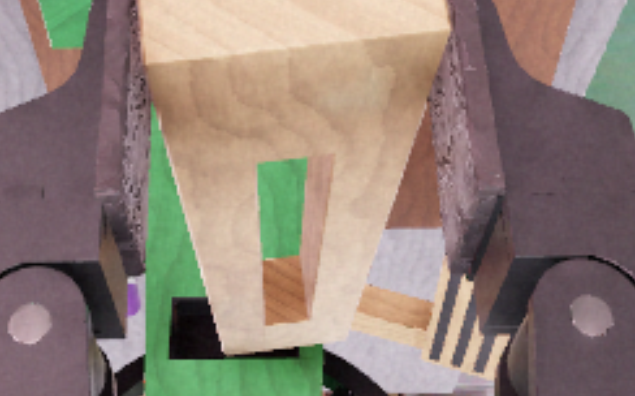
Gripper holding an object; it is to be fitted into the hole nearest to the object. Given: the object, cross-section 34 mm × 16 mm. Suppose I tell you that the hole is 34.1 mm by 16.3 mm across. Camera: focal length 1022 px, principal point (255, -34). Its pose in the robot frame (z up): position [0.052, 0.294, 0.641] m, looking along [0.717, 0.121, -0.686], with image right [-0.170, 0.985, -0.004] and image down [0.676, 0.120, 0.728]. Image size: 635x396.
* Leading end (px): (282, 318)
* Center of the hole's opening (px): (233, 327)
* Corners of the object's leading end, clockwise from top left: (218, 296), (338, 281), (347, 340), (224, 356)
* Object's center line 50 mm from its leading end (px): (282, 278)
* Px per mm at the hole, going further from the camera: 3.5
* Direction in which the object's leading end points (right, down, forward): [0.02, 0.49, 0.87]
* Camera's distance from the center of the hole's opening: 30.2 cm
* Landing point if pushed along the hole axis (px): (282, 321)
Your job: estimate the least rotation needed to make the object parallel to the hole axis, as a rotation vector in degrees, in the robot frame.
[3, -14, 1]
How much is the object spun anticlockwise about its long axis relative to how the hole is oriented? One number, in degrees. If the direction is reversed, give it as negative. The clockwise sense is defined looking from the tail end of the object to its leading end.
7
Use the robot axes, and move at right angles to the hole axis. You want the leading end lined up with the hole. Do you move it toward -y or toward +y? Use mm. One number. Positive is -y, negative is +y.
13
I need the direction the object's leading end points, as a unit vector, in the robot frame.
[0.95, 0.18, -0.24]
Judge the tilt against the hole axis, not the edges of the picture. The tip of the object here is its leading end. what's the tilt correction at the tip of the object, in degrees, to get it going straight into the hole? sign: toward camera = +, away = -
+14°
